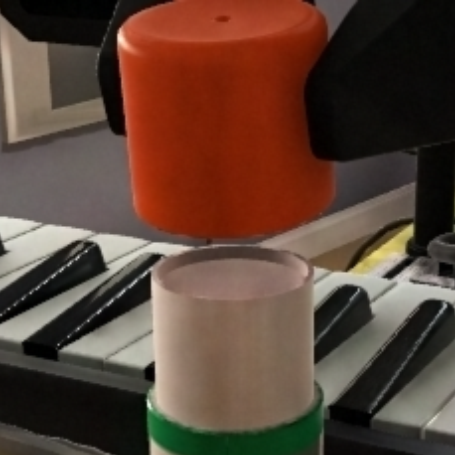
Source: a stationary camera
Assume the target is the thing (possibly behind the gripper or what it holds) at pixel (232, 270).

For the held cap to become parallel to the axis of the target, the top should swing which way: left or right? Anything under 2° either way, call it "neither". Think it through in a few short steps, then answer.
Bottom at (234, 198)
20 mm back along its center line: (223, 45)
If it were straight, that would be at (231, 41)
The difference has a component of 8.4 px left
At about 8.21 px/mm, that's 8.4 / 8.21 = 1.0 mm
Its top leans asin(1.0 / 20) = 3° that way, so its bottom points right
Answer: right
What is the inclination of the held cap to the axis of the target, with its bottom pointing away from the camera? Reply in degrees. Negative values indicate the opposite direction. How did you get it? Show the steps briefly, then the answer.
If it were straight, the held cap would be seen about 73° from end-on
It's seen about 68° from end-on
Its top leans 73 - 68 = 5° closer to the camera, so its bottom points farther from the camera
Answer: 5
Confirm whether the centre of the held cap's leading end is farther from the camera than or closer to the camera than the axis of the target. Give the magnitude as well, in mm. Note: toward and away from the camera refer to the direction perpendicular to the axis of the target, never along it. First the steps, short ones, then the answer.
Bottom at (234, 198), target at (232, 270)
Gap along the axis ≈ 13.7 mm
Pushed straight on, it lands at (236, 297)
Its miss has a component of 27.1 px closer to the camera
Scale that way ≈ 2.57 px/mm
Offset = 27.1 / 2.57 = 10.5 mm
Answer: closer, 10.5 mm
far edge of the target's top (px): (232, 243)
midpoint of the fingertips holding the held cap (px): (216, 120)
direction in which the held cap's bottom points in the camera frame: [0.06, 0.87, 0.49]
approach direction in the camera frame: [0.01, 0.91, 0.40]
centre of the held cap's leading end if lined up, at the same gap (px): (230, 176)
